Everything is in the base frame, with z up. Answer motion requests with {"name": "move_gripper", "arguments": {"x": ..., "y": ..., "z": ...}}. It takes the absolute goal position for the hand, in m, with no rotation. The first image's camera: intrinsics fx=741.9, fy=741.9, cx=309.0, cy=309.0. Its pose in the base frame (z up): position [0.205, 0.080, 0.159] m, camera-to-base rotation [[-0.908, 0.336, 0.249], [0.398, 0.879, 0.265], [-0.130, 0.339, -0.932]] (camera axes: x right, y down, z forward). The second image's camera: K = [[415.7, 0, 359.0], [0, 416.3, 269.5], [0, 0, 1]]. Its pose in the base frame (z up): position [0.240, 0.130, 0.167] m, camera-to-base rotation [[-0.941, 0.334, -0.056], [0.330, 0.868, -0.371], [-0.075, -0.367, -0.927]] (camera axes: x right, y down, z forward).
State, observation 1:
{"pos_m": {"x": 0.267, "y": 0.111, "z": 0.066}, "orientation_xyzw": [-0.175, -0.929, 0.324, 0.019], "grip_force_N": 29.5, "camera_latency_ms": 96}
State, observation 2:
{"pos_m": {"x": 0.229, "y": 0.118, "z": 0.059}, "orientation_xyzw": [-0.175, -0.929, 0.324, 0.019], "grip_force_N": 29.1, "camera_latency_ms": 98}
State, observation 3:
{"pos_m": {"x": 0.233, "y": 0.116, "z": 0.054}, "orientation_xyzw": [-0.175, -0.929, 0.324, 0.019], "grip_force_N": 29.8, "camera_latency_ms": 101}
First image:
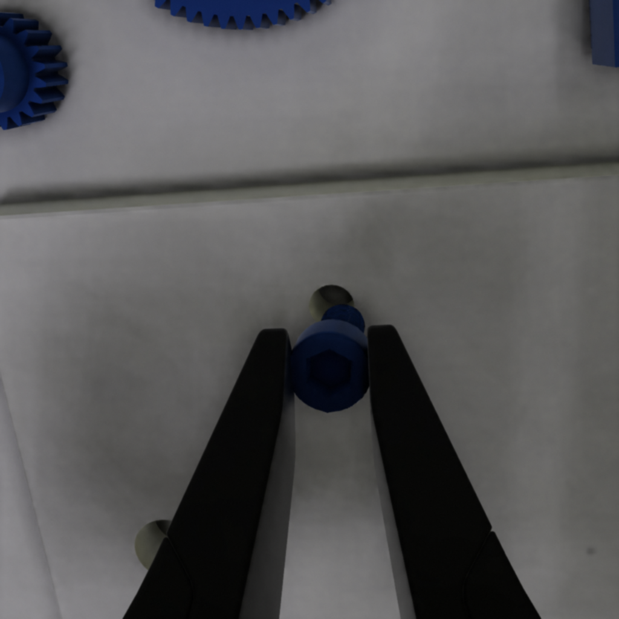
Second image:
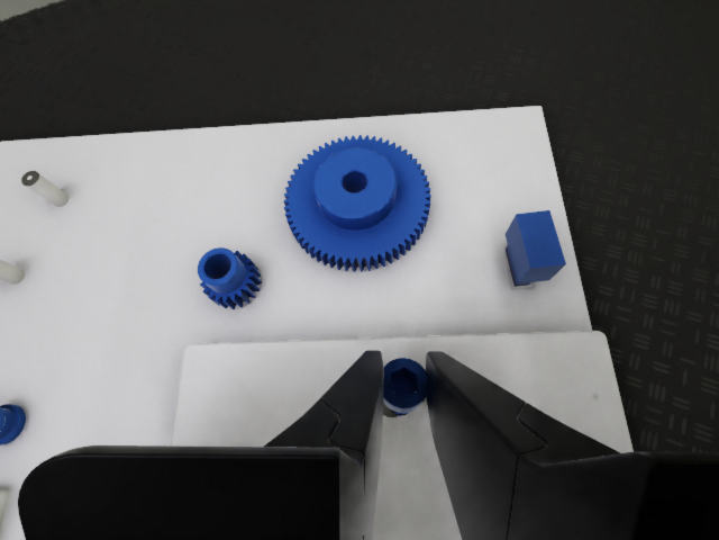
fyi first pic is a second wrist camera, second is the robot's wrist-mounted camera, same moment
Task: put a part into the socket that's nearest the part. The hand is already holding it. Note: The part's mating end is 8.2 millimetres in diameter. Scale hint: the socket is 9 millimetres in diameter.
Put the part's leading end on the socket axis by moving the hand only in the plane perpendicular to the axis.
{"name": "move_gripper", "arguments": {"x": 0.236, "y": 0.115, "z": 0.054}}
